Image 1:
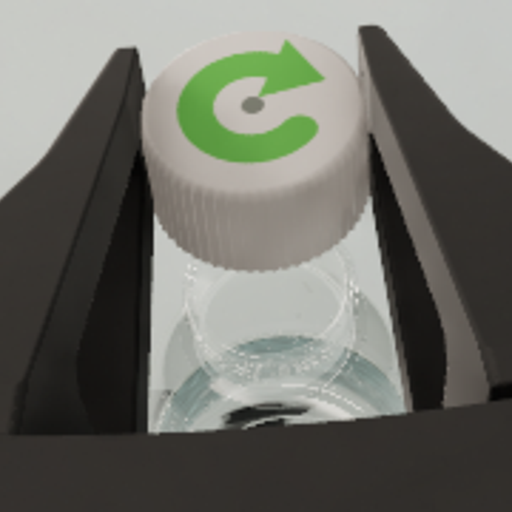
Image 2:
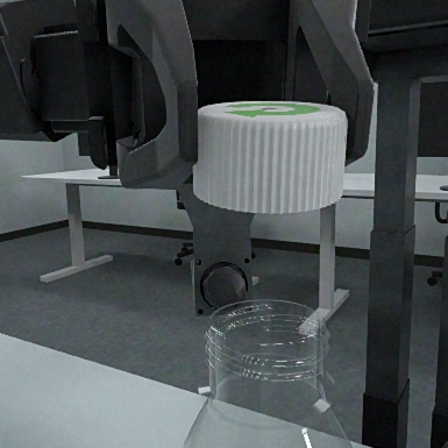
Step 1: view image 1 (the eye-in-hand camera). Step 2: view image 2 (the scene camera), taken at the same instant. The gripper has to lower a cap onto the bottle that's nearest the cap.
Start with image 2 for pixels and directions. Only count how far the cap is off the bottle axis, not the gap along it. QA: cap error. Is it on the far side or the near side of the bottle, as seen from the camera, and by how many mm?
Near side, 2.6 mm
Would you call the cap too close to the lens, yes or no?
Yes
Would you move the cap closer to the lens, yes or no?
No
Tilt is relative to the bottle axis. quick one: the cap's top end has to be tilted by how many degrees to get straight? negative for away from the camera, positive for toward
-10°
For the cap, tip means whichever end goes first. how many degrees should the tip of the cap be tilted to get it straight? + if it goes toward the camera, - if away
+10°
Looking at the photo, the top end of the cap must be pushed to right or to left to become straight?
left
